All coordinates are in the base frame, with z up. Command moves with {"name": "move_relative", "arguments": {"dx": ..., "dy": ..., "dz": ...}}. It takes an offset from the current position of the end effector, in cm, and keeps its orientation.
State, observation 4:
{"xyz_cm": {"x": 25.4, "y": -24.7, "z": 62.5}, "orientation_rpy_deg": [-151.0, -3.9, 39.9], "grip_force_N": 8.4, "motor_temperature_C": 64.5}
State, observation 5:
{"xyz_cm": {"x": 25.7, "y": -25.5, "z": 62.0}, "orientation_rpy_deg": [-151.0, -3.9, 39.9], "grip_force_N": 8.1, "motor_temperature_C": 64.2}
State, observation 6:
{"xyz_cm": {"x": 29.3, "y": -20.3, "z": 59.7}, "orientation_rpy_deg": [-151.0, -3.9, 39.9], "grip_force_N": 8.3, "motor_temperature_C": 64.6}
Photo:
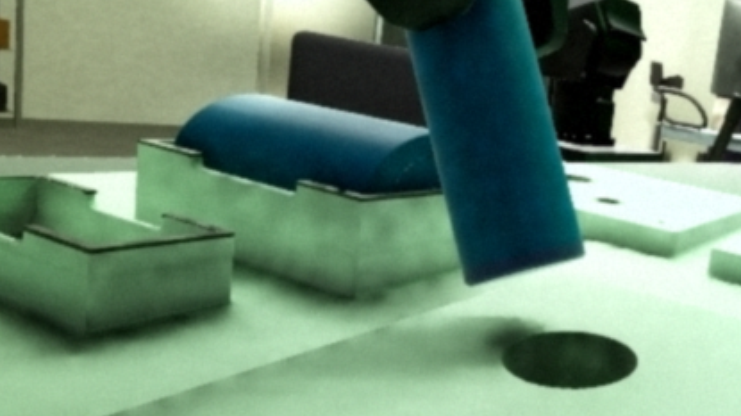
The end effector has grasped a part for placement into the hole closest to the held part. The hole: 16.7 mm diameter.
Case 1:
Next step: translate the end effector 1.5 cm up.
{"name": "move_relative", "arguments": {"dx": 0.0, "dy": 0.0, "dz": 1.5}}
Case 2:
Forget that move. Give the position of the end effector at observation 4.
{"x": 25.4, "y": -24.7, "z": 62.5}
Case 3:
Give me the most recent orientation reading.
[-151.0, -3.9, 39.9]
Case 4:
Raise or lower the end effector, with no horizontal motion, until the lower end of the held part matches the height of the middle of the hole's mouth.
{"name": "move_relative", "arguments": {"dx": 0.0, "dy": 0.0, "dz": -0.8}}
